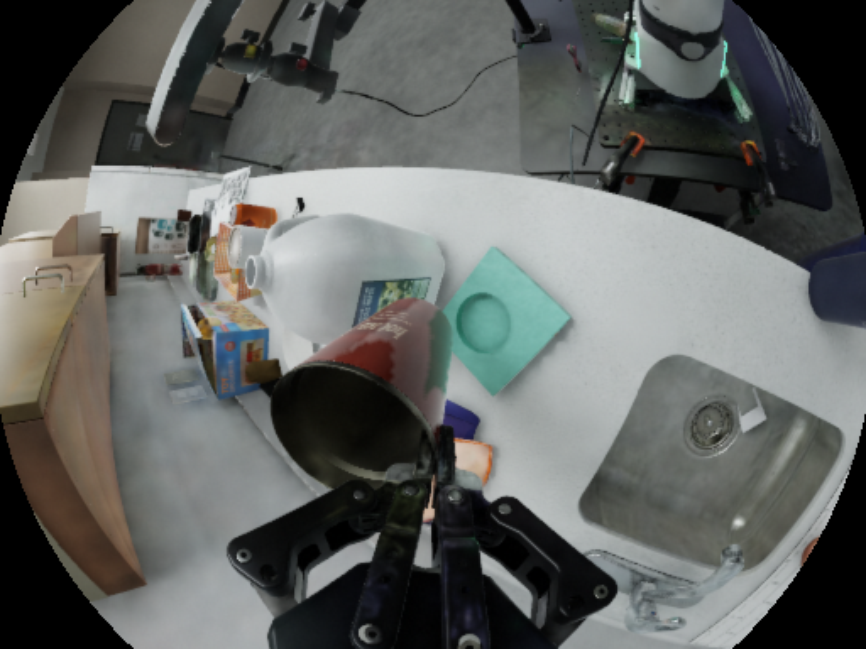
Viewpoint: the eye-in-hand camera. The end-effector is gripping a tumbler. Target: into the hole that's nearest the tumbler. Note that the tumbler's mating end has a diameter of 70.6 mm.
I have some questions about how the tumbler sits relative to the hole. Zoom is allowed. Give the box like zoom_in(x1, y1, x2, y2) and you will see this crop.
zoom_in(250, 150, 610, 510)
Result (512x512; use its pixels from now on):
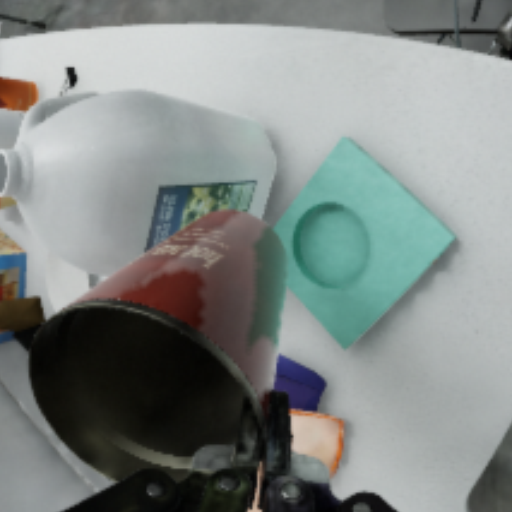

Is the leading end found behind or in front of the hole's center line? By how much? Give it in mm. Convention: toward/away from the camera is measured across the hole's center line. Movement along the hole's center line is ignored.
Can't tell exactly from this view: probably between 4.0 mm in front and 7.0 mm behind. I'd look again from closer, or from another side.

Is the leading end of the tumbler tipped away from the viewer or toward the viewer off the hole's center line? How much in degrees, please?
away, 20°

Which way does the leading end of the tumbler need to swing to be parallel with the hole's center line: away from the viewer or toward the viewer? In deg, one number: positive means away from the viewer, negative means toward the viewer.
-20
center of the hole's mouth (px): (329,245)
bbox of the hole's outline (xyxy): [292, 202, 370, 288]
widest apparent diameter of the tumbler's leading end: 112 px
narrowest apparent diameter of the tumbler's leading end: 100 px
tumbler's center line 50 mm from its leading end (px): (209,300)
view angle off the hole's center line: 26°
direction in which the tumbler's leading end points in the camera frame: [0.18, -0.34, 0.92]

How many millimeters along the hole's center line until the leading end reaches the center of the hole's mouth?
Hard to tell from this far: about 108 to 147 mm. A closer look would settle it.
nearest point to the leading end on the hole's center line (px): (231,265)
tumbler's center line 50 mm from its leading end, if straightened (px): (173,275)
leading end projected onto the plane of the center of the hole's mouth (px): (330,244)
